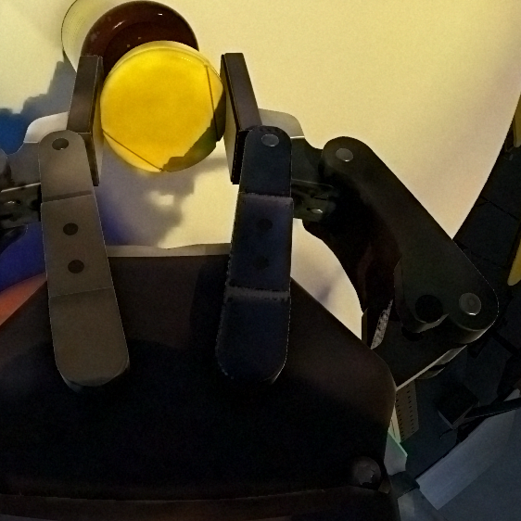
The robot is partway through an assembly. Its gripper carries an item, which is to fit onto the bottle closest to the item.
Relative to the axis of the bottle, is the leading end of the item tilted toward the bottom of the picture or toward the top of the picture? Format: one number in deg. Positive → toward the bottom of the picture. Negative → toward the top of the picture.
-0.2

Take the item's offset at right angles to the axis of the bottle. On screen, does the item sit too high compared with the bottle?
No

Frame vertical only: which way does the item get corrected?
Toward the top

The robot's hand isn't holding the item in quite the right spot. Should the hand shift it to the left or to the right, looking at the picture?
It should shift it to the right.

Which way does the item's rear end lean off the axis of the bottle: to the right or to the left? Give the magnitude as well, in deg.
Left, 17.4°
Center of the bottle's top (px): (160, 78)
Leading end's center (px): (163, 99)
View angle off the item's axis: 17.3°
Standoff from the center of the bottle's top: 1.0 cm
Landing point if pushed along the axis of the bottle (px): (154, 90)
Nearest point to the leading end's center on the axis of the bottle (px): (169, 85)
